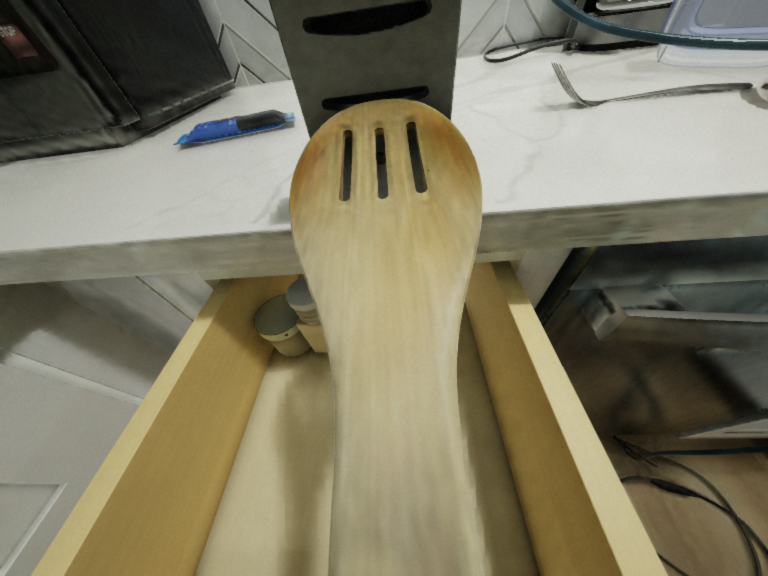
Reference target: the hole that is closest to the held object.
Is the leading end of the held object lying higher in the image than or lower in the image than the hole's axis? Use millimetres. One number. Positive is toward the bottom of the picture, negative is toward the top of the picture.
0.0
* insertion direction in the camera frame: [0.01, -0.75, 0.66]
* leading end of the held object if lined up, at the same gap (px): [374, 102]

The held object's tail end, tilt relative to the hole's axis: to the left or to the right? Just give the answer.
right

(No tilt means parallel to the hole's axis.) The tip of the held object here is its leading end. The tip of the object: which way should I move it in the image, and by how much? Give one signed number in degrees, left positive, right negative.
-2.5°

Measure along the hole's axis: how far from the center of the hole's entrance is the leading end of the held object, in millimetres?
Hard to tell from nearly end-on: roughly 0 to 5 mm. A look from the side would settle it.
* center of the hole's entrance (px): [374, 101]

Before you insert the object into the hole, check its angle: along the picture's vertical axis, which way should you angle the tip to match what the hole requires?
Down

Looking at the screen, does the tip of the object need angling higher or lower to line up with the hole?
Lower
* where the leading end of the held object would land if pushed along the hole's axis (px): [378, 101]
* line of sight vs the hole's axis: 10.6°
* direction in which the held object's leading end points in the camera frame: [-0.04, -0.88, 0.47]
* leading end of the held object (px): [378, 102]
